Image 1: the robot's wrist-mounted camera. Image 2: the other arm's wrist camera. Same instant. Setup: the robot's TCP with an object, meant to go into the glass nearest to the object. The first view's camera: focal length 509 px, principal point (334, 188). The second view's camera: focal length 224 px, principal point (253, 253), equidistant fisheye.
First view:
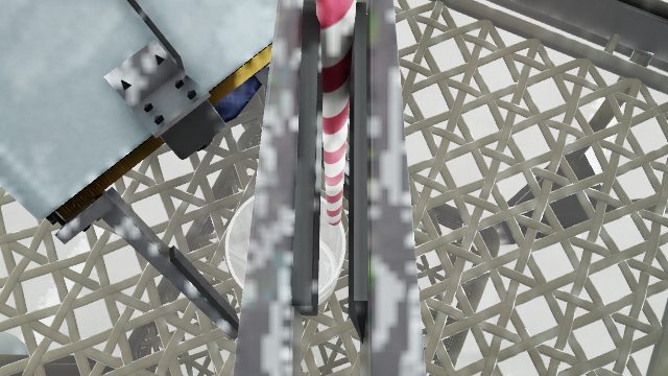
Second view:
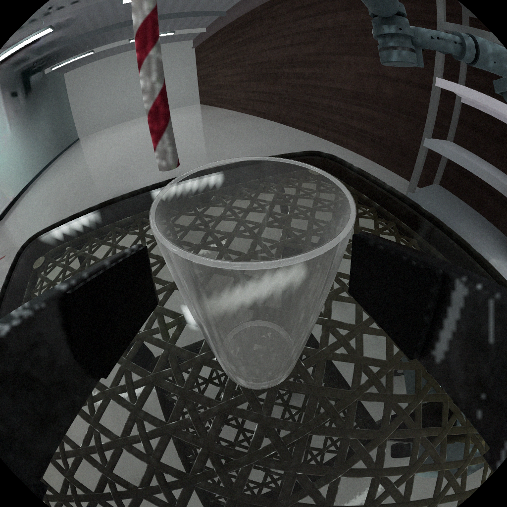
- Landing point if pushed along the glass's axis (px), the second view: (173, 185)
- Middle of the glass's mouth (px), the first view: (285, 243)
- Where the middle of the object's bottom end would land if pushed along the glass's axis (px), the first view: (334, 221)
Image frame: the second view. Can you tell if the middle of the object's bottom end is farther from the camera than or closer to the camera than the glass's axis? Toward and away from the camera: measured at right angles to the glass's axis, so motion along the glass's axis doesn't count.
Farther
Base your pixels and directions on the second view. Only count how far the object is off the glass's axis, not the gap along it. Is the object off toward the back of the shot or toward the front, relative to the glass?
Toward the back
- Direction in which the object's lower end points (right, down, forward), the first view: [0.00, 0.28, 0.96]
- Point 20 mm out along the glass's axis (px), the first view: (281, 236)
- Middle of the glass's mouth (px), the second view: (251, 189)
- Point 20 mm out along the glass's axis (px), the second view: (248, 118)
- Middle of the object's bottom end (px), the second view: (169, 167)
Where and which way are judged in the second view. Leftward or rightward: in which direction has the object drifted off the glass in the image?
Leftward
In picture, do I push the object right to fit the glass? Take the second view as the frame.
Yes
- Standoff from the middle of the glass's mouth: 6 mm
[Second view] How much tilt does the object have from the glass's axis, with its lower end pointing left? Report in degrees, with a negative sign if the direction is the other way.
-1
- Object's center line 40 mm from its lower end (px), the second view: (147, 37)
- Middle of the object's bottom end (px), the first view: (334, 218)
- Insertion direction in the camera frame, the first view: [0.00, 0.27, 0.96]
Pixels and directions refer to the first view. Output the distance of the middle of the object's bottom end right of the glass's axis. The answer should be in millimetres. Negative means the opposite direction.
23
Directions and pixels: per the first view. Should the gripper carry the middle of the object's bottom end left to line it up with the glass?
Yes
